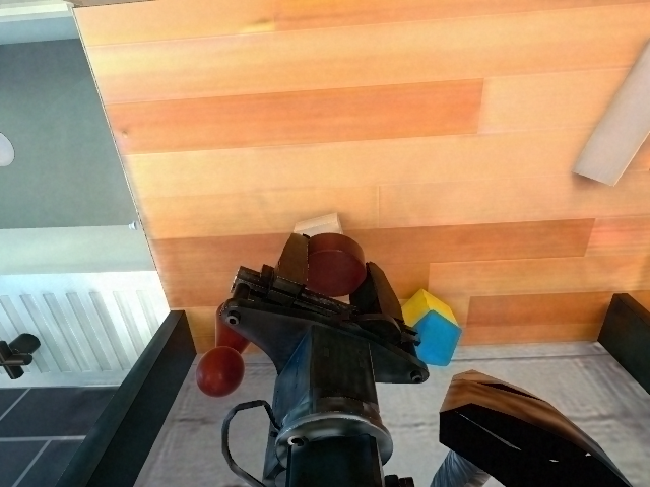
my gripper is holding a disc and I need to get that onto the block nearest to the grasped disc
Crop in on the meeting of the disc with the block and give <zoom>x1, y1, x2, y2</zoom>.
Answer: <zoom>260, 200, 390, 330</zoom>
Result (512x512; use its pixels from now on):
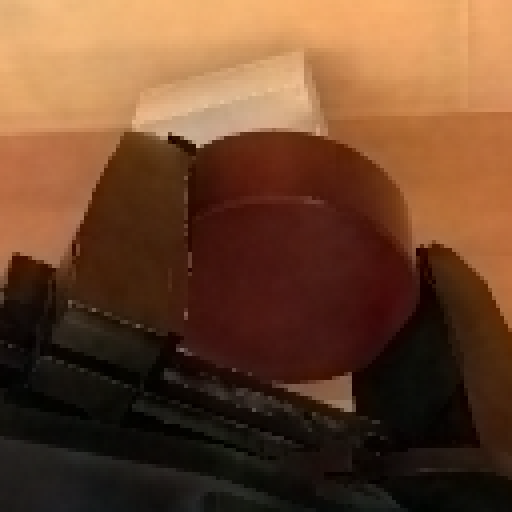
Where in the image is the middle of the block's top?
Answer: (242, 181)
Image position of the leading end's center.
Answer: (281, 225)
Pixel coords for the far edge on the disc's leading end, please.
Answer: (276, 312)
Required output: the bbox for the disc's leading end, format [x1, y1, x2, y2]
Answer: [151, 125, 412, 313]
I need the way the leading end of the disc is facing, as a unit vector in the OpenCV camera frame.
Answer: [0.07, -0.67, 0.74]
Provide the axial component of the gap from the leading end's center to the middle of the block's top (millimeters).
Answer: 18.4
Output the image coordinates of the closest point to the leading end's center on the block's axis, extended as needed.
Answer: (238, 235)
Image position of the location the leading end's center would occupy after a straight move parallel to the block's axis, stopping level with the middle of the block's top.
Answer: (282, 172)
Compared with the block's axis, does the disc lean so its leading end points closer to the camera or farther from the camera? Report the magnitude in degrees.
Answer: 16 degrees closer
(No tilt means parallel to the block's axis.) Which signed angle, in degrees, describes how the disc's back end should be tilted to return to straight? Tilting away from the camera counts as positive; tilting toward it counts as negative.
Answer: -16°
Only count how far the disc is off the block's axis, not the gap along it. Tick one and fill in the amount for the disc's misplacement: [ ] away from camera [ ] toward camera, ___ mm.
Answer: Toward camera, 2.2 mm
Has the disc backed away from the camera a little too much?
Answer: No
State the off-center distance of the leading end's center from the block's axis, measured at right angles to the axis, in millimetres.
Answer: 6.9
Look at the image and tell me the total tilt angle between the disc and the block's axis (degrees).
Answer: 16
